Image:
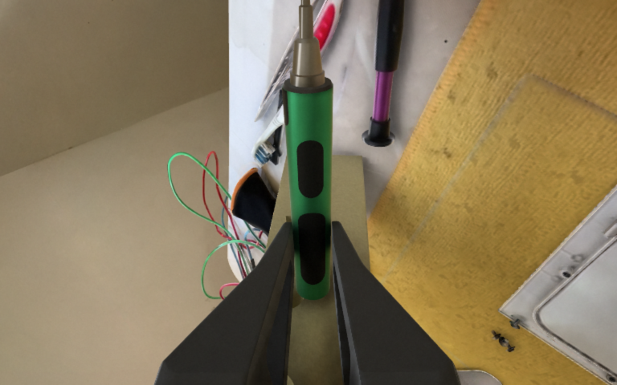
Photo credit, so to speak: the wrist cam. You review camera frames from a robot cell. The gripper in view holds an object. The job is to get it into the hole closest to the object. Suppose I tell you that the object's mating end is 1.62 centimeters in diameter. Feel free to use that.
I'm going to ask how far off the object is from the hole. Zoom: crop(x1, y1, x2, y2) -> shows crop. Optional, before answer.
crop(220, 160, 410, 350)
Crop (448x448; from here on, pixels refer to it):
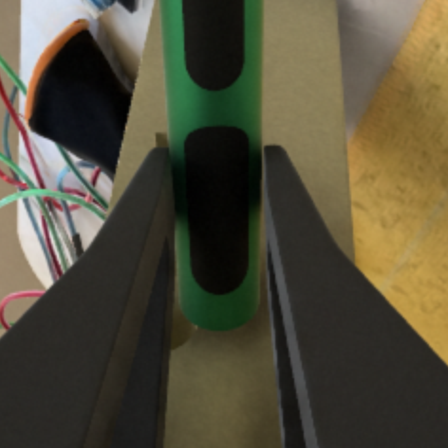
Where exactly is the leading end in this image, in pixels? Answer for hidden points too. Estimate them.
[219, 300]
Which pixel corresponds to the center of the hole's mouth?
[155, 312]
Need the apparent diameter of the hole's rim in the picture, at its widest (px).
93 px
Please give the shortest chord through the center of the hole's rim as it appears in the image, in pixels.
79 px
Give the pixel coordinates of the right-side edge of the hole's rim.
[201, 308]
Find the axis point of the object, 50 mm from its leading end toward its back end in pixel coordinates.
[214, 97]
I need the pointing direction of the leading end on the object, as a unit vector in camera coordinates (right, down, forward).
[0.02, 0.82, 0.57]
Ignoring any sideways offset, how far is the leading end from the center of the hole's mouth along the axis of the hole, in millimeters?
3.1 mm
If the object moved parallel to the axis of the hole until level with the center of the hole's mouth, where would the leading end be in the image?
[219, 309]
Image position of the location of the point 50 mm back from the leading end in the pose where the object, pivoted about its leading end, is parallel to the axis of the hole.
[214, 115]
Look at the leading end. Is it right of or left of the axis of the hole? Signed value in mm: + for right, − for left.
12.9
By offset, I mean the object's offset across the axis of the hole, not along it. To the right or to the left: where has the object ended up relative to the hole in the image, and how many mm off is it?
To the right, 12.9 mm
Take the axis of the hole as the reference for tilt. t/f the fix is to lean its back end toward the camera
true
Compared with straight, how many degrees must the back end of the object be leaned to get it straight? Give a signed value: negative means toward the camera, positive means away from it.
-5.3°
